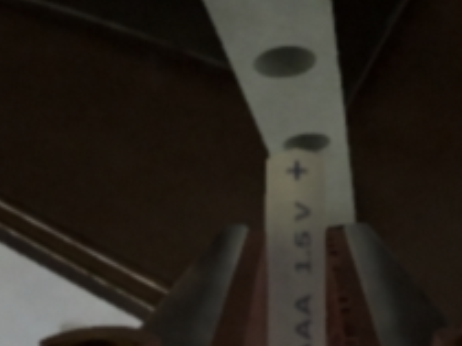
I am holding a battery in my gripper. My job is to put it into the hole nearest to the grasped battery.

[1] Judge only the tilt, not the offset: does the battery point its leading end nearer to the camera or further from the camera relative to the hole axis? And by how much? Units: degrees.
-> further, 2 degrees
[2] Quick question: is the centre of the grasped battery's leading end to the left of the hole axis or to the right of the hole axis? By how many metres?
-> 0.0000 m
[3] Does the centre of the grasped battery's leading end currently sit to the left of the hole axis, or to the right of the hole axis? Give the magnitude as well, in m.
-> 0.0000 m
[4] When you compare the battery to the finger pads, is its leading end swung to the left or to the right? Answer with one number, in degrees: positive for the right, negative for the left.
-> 0
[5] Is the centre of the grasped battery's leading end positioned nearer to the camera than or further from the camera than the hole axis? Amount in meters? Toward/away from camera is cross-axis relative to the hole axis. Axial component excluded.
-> nearer, 0.0025 m
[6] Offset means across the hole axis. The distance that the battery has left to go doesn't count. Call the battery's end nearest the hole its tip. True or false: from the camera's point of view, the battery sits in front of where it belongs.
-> True
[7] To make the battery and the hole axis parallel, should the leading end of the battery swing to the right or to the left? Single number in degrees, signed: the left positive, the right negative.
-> 6
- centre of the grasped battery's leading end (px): [295, 154]
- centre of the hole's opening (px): [284, 62]
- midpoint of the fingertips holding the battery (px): [296, 289]
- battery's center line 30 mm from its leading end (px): [296, 322]
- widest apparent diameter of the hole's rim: 64 px
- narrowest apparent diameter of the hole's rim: 31 px
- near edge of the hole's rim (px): [282, 46]
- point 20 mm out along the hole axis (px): [296, 157]
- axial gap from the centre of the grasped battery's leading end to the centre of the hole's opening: 0.0205 m
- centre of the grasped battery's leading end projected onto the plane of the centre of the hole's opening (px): [283, 55]
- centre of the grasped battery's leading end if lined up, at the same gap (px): [296, 159]
